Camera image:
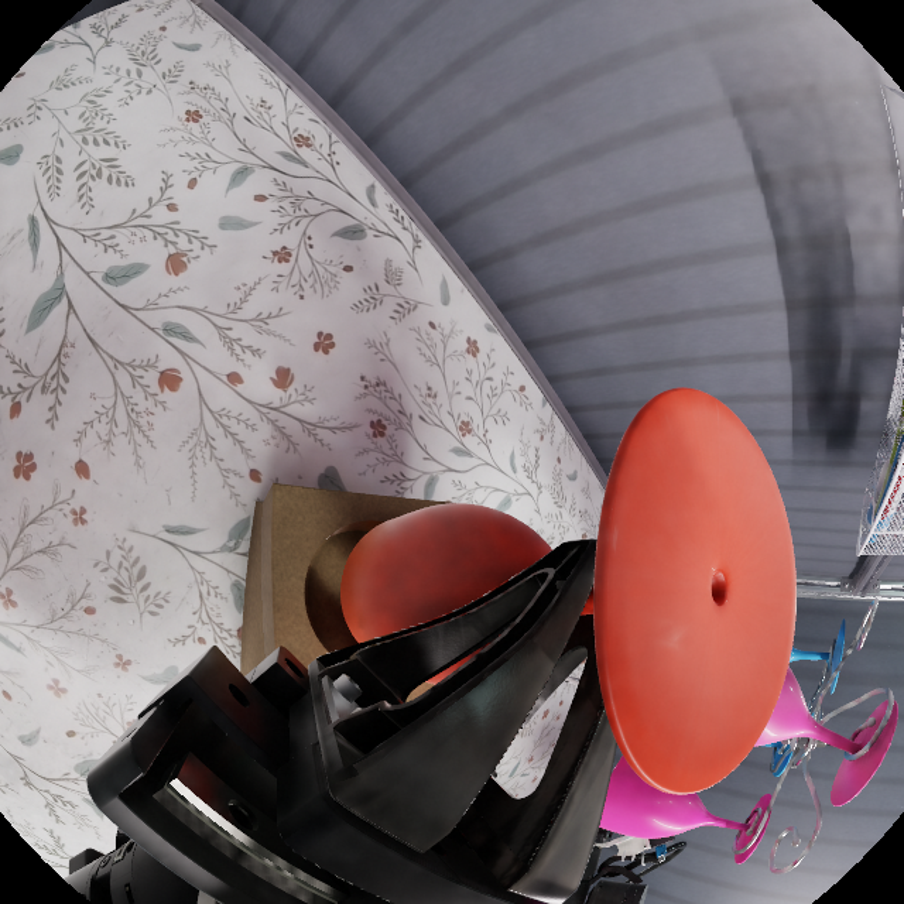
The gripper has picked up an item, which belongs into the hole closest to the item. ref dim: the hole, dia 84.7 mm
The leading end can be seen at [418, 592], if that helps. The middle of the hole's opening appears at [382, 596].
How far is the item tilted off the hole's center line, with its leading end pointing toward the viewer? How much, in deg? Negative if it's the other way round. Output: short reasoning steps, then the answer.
Leading end at [418, 592]
50 mm back along its center line: [459, 595]
If it were straight, that would be at [477, 576]
The difference has a component of 20.4 px toward the viewer
At about 1.9 px/mm, that's 20.4 / 1.9 = 10.7 mm
Its tail end leans asin(10.7 / 50) = 12° that way, so its leading end points away from the viewer
Final answer: -12
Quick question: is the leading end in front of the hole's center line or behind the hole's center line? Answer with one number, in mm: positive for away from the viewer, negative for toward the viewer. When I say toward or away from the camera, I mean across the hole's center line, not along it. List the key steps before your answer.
Leading end at [418, 592], hole at [382, 596]
Gap along the axis ≈ 11.2 mm
Pushed straight in, it lands at [408, 595]
Its miss has a component of 25.2 px away from the viewer
Scale that way ≈ 1.64 px/mm
Offset = 25.2 / 1.64 = 15.4 mm
Final answer: 15.4
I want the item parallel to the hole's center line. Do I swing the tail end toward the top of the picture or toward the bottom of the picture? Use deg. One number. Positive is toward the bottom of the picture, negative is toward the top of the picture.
-6
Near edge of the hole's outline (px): [307, 613]
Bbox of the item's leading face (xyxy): [340, 515, 487, 668]
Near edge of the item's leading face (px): [342, 610]
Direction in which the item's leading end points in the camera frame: [-0.41, 0.30, 0.86]
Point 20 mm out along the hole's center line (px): [399, 591]
